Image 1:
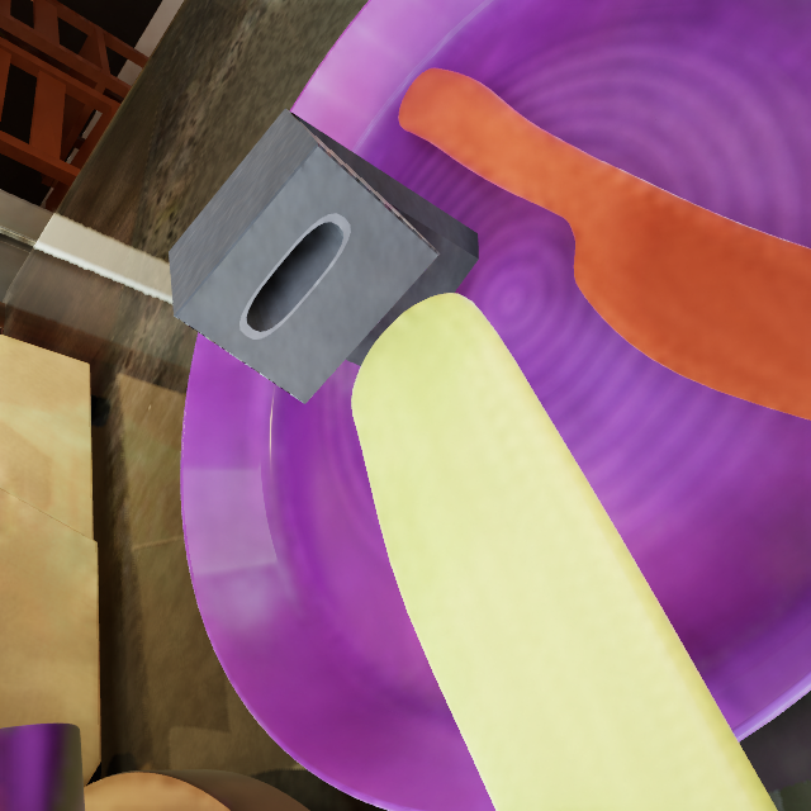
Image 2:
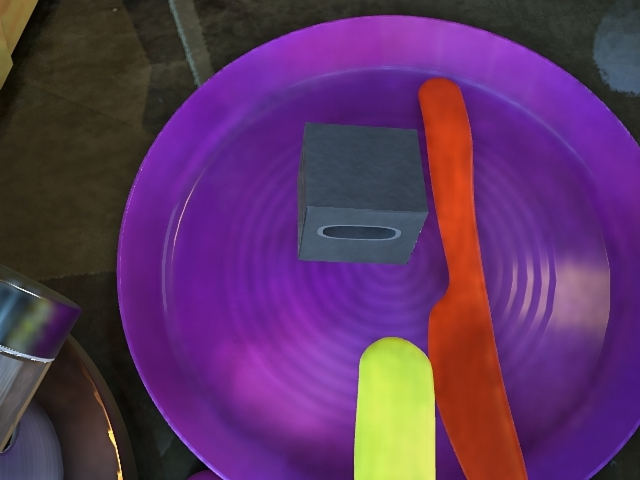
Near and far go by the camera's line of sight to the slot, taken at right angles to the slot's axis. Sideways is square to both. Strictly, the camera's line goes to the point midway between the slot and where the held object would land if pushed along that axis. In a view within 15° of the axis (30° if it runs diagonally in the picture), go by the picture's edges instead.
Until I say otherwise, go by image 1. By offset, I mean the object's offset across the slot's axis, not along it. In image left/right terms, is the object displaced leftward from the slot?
No
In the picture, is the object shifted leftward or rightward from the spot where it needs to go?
It's shifted rightward.
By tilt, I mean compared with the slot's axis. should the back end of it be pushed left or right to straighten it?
right
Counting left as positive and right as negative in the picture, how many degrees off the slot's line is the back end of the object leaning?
3°
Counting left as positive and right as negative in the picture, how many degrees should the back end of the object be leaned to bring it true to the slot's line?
-3°
